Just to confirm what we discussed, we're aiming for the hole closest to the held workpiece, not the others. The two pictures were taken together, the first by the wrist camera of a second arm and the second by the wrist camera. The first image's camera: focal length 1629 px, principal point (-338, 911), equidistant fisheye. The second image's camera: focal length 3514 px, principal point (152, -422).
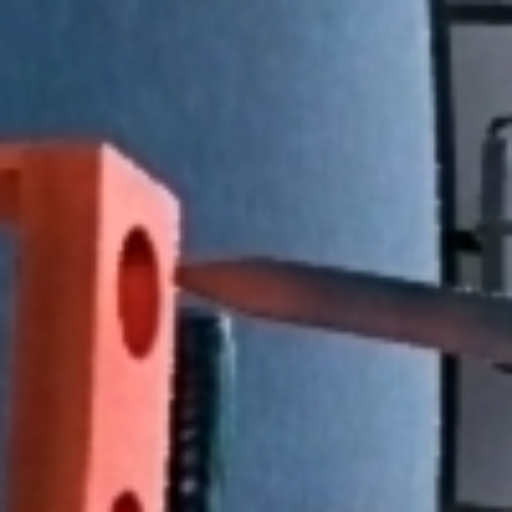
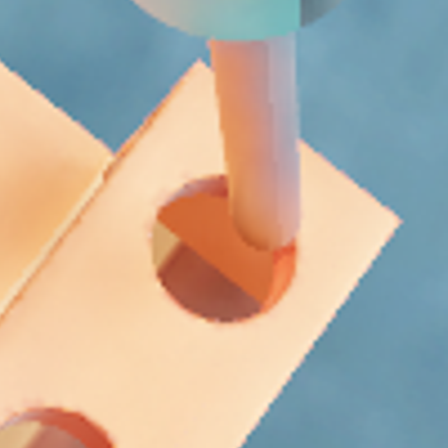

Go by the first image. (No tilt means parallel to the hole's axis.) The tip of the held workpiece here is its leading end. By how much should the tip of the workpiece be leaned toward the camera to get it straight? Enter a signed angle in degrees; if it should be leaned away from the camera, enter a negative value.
13.8°
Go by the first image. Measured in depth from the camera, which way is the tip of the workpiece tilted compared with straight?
Away from the camera
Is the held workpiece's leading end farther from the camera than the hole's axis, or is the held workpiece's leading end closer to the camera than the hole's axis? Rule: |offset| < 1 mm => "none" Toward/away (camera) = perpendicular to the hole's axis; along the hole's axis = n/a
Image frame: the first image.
Farther
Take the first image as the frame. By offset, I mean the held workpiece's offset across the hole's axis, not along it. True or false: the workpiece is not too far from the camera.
False
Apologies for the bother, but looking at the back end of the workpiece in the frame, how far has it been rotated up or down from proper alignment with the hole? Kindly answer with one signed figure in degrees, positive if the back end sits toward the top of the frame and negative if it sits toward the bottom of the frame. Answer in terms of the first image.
-5.8°
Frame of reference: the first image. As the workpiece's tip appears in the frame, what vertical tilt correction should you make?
Tip tilted down
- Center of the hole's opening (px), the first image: (140, 293)
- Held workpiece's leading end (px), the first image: (176, 276)
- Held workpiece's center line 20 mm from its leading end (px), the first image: (367, 305)
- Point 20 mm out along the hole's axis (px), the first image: (349, 300)
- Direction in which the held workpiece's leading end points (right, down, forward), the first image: [-0.66, -0.34, 0.68]
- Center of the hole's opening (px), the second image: (224, 248)
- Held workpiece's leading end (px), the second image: (269, 239)
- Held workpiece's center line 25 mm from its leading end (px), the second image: (263, 168)
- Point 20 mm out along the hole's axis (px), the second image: (280, 197)
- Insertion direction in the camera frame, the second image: [-0.21, 0.37, 0.90]
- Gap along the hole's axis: 2.7 mm
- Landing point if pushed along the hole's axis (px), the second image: (261, 245)
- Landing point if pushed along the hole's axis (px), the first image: (149, 275)
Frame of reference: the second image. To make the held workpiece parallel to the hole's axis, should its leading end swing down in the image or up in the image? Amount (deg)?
0.6° up
